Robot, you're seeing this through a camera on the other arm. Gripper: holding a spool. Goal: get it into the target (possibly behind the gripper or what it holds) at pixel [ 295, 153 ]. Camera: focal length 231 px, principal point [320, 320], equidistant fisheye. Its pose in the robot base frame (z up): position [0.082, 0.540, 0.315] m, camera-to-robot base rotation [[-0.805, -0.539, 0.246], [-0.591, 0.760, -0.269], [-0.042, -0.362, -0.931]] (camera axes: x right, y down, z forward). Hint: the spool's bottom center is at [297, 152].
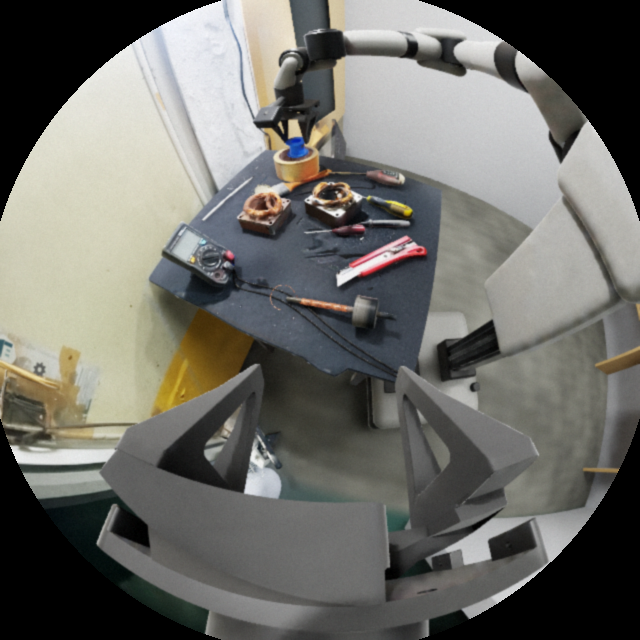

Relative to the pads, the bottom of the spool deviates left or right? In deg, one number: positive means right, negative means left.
0
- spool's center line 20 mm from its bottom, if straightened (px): [297, 145]
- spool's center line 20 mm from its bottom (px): [296, 145]

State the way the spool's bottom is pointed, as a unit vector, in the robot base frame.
[-0.01, -0.01, -1.00]

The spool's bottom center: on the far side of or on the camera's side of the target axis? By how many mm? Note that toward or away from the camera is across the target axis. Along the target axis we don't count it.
Hard to tell from this view: somewhere between 16 mm to the camera's side and 8 mm to the far side. A closer look or another angle would help.

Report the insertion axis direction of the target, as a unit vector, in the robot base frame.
[0.00, 0.00, -1.00]

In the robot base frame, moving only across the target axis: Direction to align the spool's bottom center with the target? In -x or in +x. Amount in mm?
Hard to tell from this view: somewhere between 1 mm +x and 14 mm +x. A closer look or another angle would help.
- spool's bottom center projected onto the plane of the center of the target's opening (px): [297, 153]
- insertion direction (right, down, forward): [0.04, 0.36, 0.93]

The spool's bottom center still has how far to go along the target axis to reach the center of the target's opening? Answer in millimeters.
Unclear at this size: roughly 0 to 49 mm. A closer look would help.
